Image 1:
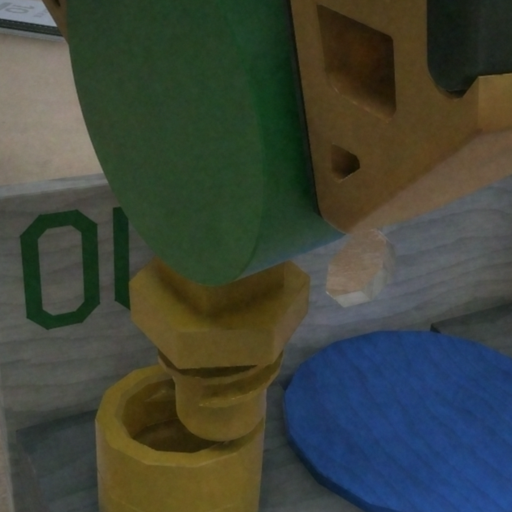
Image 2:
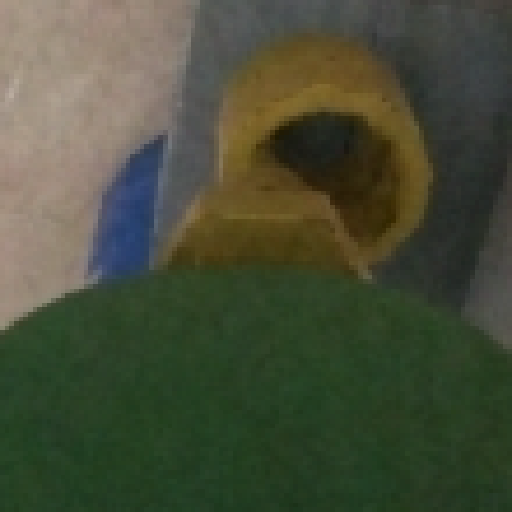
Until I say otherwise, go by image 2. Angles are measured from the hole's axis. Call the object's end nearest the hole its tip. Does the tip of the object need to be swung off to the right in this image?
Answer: No.
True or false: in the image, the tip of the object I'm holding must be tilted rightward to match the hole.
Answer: False
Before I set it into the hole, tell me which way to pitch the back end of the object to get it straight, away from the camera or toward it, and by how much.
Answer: Away from the camera by 6°
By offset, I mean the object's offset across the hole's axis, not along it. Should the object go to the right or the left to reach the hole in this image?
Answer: The right
